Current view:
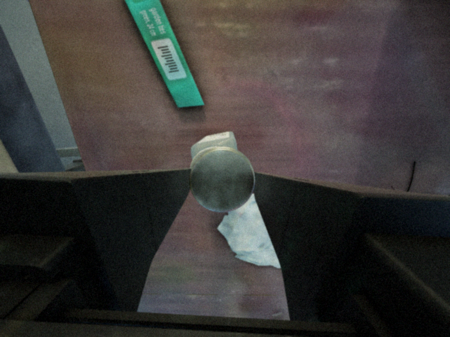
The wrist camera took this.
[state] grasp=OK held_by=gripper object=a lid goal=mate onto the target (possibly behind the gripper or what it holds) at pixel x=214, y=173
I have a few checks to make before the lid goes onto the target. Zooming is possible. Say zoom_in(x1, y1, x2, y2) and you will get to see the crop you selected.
zoom_in(160, 120, 290, 250)
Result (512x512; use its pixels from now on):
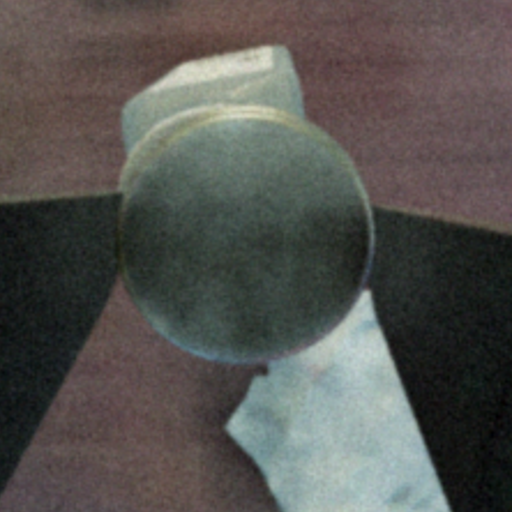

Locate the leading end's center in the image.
[246, 228]

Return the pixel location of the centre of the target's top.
[214, 211]

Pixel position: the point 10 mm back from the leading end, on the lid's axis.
[245, 242]

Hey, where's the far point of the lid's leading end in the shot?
[224, 343]

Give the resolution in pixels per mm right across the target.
5.1

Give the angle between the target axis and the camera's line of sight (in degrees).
21

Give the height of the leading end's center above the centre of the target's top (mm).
9.2

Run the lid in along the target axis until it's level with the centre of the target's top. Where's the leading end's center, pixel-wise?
[248, 211]

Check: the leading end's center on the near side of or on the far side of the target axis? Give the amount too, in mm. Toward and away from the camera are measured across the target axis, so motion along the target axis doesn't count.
1.3 mm to the near side

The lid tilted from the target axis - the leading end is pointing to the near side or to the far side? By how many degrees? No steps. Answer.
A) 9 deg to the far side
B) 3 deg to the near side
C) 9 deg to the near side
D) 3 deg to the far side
A

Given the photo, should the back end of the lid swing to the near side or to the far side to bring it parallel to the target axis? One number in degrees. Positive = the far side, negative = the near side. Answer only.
9

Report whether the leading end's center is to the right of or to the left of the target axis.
right

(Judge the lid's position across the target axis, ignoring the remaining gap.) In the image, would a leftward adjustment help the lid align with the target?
Yes
